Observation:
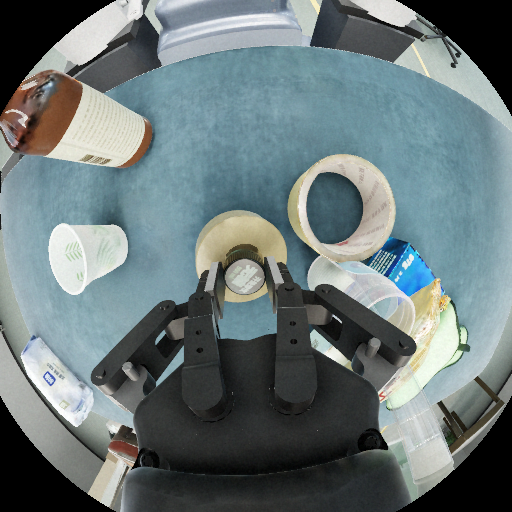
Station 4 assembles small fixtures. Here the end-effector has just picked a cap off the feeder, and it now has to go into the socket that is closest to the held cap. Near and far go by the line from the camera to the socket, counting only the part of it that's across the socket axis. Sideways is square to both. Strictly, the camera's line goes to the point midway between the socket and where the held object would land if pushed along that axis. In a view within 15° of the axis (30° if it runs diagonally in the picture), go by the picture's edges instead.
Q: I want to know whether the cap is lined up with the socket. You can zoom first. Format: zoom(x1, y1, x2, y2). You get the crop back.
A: zoom(190, 200, 290, 300)
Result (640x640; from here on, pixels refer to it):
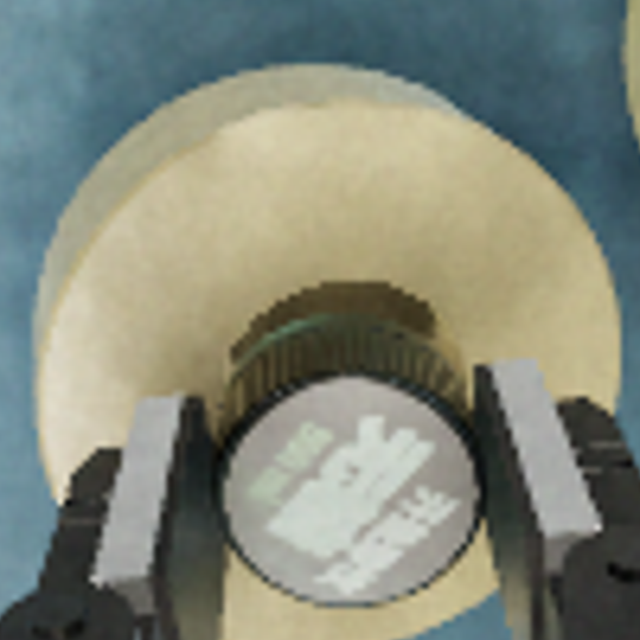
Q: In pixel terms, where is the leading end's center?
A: (344, 431)
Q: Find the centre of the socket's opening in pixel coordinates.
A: (344, 402)
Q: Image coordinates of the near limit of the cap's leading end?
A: (284, 325)
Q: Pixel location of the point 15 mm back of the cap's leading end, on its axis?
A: (347, 494)
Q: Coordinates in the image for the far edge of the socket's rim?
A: (399, 498)
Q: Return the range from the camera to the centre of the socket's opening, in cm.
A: 16.2 cm
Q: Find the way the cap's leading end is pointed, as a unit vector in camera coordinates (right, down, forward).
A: [-0.08, -0.41, 0.91]
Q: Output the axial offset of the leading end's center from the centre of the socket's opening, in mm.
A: 8.8 mm
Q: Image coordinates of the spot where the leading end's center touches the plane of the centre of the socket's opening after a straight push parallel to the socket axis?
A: (328, 402)
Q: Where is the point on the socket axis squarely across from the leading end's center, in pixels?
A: (361, 431)
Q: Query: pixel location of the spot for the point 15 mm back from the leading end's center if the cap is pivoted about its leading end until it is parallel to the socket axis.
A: (376, 487)
